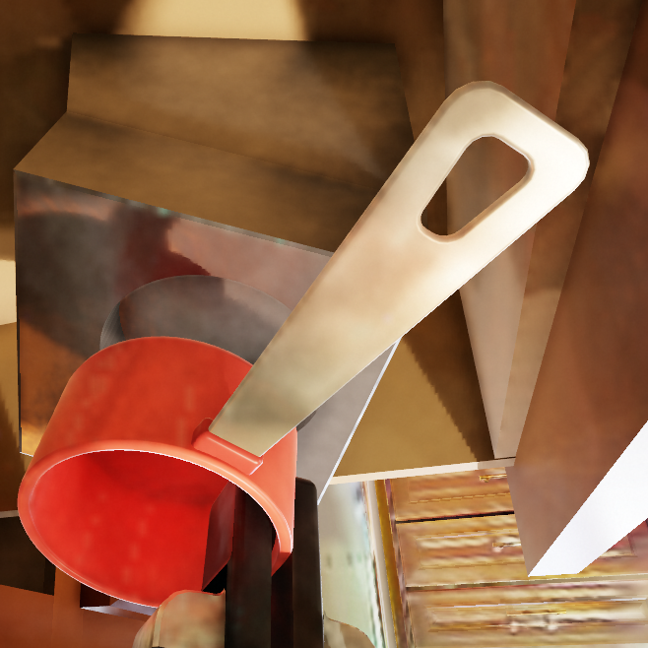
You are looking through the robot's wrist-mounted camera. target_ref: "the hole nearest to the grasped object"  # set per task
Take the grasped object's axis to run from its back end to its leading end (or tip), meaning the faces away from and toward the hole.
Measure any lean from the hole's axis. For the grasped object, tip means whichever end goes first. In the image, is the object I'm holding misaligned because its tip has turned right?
No
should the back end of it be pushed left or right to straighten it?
left
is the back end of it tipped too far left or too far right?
right
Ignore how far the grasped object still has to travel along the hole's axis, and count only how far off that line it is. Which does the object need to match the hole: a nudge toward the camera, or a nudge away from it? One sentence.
It needs a nudge away from the camera.
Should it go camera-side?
No.
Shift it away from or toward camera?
Away
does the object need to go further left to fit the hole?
no
